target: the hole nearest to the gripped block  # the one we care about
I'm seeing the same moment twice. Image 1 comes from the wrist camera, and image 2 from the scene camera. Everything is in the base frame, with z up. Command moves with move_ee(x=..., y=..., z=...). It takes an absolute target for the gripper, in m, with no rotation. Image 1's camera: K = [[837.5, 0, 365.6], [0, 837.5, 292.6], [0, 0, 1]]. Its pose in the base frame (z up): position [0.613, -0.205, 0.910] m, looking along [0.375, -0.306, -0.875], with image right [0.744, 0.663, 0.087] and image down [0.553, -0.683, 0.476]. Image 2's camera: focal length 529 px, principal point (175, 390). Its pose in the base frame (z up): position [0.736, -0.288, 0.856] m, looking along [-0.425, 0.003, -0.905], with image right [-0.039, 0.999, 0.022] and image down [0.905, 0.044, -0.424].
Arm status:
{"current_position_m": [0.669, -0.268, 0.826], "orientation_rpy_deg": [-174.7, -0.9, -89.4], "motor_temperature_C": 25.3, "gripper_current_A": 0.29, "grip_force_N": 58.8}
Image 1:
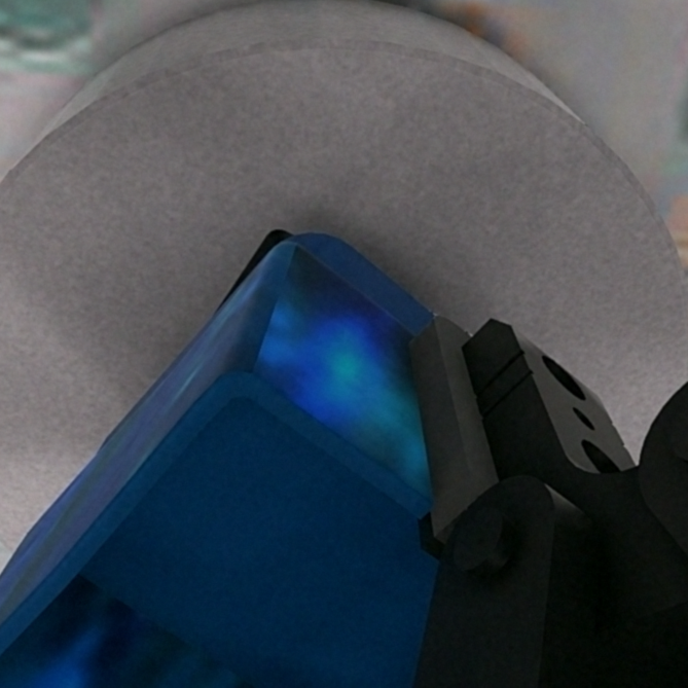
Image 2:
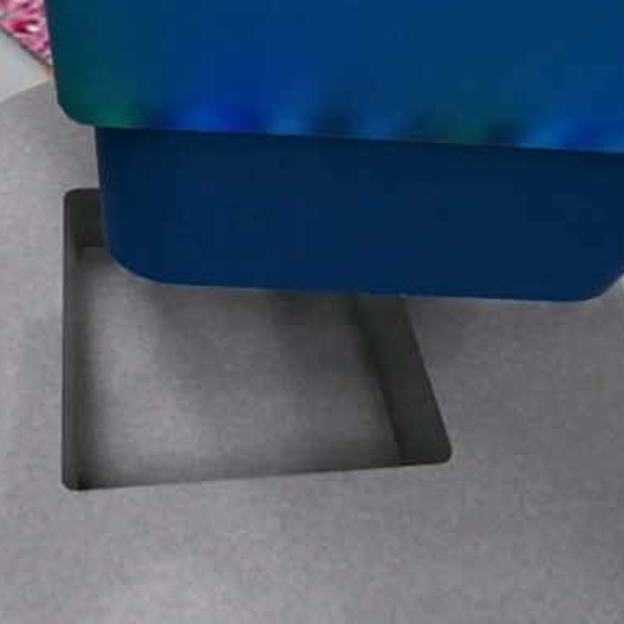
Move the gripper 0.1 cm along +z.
move_ee(x=0.669, y=-0.268, z=0.827)
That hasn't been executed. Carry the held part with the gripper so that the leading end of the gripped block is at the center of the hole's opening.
move_ee(x=0.678, y=-0.278, z=0.798)
